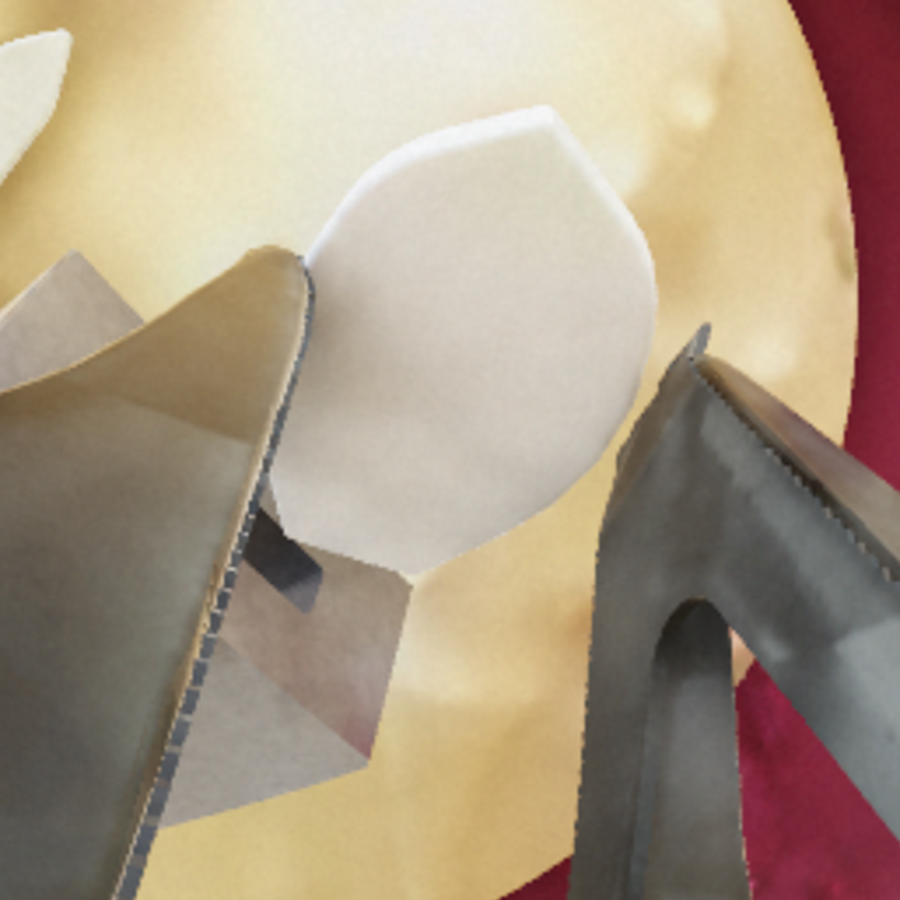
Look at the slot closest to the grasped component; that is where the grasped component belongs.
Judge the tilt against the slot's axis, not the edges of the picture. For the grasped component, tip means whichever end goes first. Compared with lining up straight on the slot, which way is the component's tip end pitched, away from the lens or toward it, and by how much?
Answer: Away from the lens, 14°
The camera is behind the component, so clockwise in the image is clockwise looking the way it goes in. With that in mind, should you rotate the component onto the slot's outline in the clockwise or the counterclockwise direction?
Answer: Rotate it in the clockwise direction.
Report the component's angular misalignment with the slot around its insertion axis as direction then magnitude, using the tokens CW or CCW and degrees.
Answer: CCW 2
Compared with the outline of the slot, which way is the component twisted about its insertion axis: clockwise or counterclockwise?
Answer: It's twisted counterclockwise.
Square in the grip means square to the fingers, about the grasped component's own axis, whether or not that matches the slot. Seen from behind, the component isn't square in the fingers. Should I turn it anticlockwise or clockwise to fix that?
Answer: anticlockwise
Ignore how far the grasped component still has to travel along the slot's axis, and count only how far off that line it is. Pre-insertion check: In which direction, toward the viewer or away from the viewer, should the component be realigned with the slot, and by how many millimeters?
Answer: Toward the viewer, 3 mm
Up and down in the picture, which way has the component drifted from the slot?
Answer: Down
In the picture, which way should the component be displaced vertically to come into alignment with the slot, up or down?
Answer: Up
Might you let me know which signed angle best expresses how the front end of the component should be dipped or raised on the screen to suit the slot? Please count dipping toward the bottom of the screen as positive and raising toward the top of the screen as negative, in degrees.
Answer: -24°
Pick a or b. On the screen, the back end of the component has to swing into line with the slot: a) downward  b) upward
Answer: a
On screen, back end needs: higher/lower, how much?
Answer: Lower, 24°
